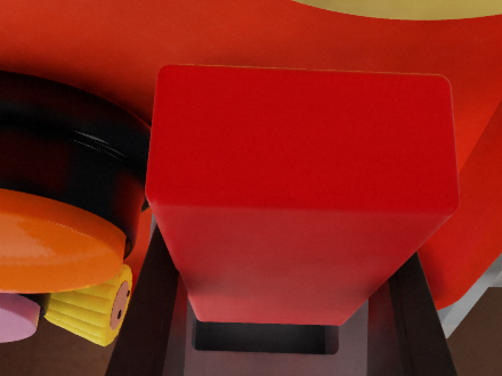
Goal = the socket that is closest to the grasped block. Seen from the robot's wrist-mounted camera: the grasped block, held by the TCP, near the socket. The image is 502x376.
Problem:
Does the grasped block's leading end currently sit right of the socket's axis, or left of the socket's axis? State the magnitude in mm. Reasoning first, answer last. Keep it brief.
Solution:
Leading end at [271, 286], socket at [266, 313]
Gap along the axis ≈ 15.1 mm
Pushed straight in, it lands at [267, 305]
Its miss has a component of 0.6 px right
Scale that way ≈ 4.76 px/mm
Offset = 0.6 / 4.76 = 0.1 mm
Final answer: Right, 0.1 mm

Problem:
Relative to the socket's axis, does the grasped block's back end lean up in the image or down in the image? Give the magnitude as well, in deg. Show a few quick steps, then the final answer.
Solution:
Leading end at [271, 286]
50 mm back along its center line: [284, 229]
If it were straight, that would be at [294, 192]
The difference has a component of 36.6 px down in the image
At about 6.91 px/mm, that's 36.6 / 6.91 = 5.3 mm
Its back end leans asin(5.3 / 50) = 6° that way, so its leading end points up in the image
Final answer: Down, 6 deg

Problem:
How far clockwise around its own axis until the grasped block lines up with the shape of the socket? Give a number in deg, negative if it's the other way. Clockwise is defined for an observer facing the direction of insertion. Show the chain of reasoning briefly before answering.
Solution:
Across its leading end, its midline runs from [197, 284] to [345, 288]
Matched to the socket, that would run from [197, 284] to [345, 289]
So it's rolled about 0°
Final answer: 0

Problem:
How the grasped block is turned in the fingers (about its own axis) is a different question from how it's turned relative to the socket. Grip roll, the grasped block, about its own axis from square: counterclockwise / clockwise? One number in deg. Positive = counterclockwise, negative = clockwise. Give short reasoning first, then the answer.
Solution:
Across its leading end, its midline runs from [197, 284] to [345, 288]
Square in the fingers, that would run from [197, 284] to [345, 288]
So it's rolled about 0°
Final answer: 0

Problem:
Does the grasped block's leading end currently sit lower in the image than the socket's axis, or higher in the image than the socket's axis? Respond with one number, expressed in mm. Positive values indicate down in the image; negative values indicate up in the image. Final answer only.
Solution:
-1.5

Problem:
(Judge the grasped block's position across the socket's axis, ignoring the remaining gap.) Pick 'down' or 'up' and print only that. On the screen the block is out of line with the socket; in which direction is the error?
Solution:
up

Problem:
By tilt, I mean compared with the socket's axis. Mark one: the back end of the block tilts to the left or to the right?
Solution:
left

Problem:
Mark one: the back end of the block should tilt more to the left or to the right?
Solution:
right

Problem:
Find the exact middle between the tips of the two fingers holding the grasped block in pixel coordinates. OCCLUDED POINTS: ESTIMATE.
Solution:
[288, 220]

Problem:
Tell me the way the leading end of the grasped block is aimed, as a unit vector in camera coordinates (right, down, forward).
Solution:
[-0.05, 0.44, 0.90]
